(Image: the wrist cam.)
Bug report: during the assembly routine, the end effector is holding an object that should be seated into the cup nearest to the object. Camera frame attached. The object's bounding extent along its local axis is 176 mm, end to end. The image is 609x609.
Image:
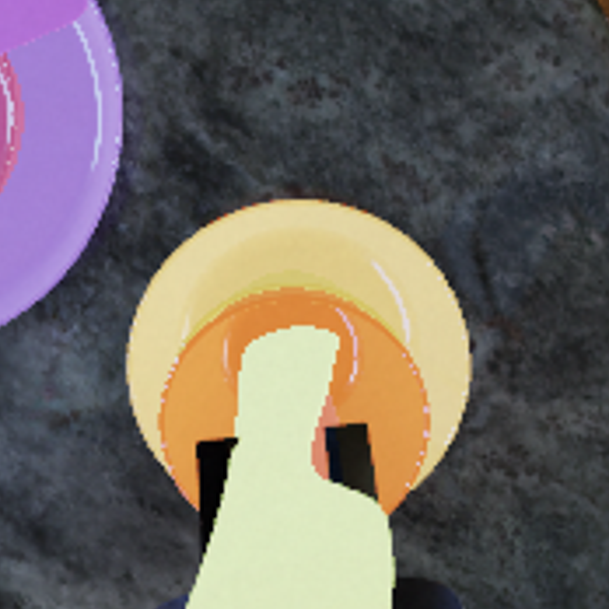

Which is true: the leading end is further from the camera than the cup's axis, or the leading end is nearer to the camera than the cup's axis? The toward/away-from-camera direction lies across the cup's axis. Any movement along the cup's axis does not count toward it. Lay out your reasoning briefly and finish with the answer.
Leading end at [294, 333], cup at [295, 429]
Gap along the axis ≈ 12.1 mm
Pushed straight in, it lands at [293, 322]
Its miss has a component of 106.9 px nearer to the camera
Scale that way ≈ 3.52 px/mm
Offset = 106.9 / 3.52 = 30.4 mm
Answer: nearer

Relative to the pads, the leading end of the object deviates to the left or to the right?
right

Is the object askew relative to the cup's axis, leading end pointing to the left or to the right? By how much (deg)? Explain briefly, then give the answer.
Leading end at [294, 333]
50 mm back along its center line: [283, 391]
If it were straight, that would be at [299, 391]
The difference has a component of 15.7 px to the left
At about 5.16 px/mm, that's 15.7 / 5.16 = 3.0 mm
Its back end leans asin(3.0 / 50) = 3° that way, so its leading end points to the right
Answer: 3 degrees right

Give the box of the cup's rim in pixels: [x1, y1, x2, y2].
[165, 301, 423, 544]

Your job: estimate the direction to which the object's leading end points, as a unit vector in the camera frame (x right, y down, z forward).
[0.11, -0.34, 0.93]

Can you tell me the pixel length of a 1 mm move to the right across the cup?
3.6
